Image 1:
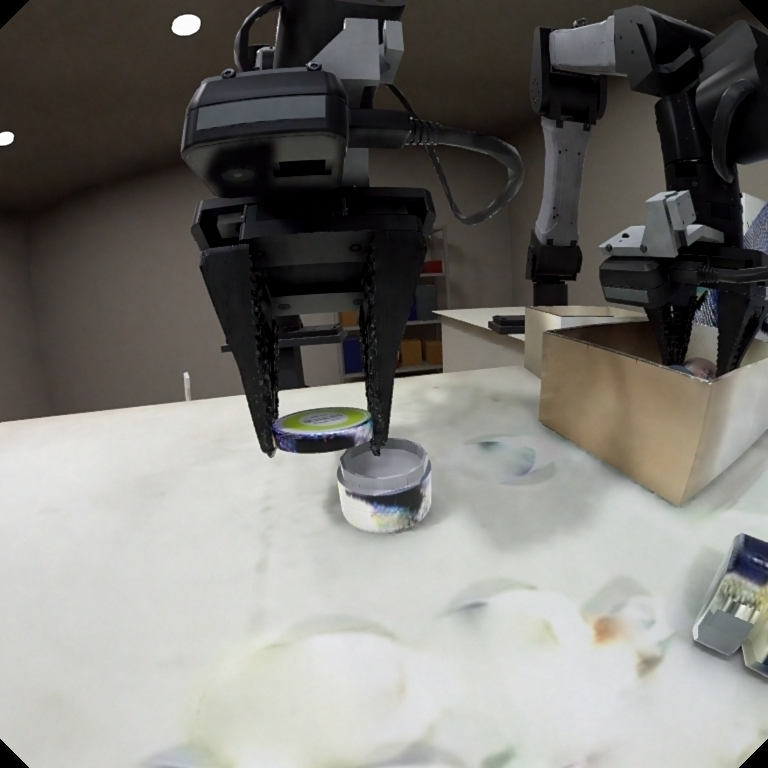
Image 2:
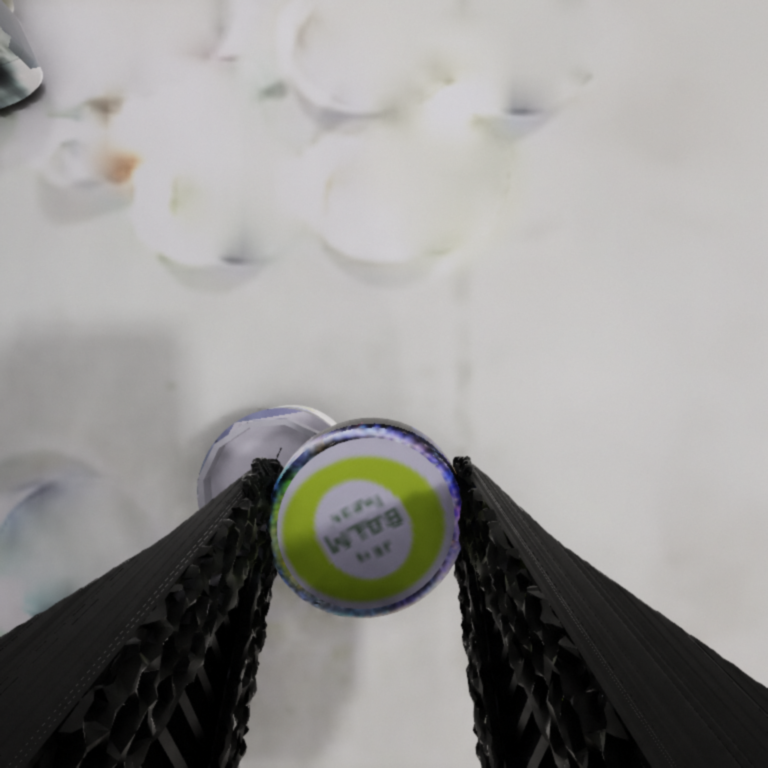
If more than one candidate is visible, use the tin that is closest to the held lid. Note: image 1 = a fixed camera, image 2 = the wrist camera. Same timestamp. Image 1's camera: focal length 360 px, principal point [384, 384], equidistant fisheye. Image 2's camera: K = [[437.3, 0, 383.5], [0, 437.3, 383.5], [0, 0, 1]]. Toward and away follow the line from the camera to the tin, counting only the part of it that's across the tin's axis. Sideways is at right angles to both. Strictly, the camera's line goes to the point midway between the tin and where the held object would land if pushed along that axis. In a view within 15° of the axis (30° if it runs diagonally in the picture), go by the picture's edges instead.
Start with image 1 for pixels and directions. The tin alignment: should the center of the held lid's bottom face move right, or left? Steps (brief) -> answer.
Leading end at [324, 435], tin at [383, 456]
Gap along the axis ≈ 11.4 mm
Pushed straight on, it lands at [327, 461]
Its miss has a component of 55.8 px left
Scale that way ≈ 2.48 px/mm
Offset = 55.8 / 2.48 = 22.5 mm
Answer: Right

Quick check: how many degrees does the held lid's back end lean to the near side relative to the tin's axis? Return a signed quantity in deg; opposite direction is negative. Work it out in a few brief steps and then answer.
If it were straight, the held lid would be seen about 66° from end-on
It's seen about 73° from end-on
Its back end leans 73 - 66 = 7° to the far side, so its leading end points to the near side
Answer: -7

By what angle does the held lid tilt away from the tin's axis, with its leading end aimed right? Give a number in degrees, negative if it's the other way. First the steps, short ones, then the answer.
Leading end at [324, 435]
10 mm back along its center line: [321, 411]
If it were straight, that would be at [320, 411]
The difference has a component of 0.7 px right
At about 2.59 px/mm, that's 0.7 / 2.59 = 0.3 mm
Its back end leans asin(0.3 / 10) = 2° that way, so its leading end points left
Answer: -2
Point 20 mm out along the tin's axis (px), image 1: [379, 410]
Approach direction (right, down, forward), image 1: [0.07, 0.96, 0.29]
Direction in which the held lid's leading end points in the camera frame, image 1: [0.06, 0.98, 0.17]
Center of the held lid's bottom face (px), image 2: [366, 512]
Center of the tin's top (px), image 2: [271, 492]
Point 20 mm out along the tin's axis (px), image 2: [250, 518]
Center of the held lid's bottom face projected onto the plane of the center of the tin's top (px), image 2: [365, 498]
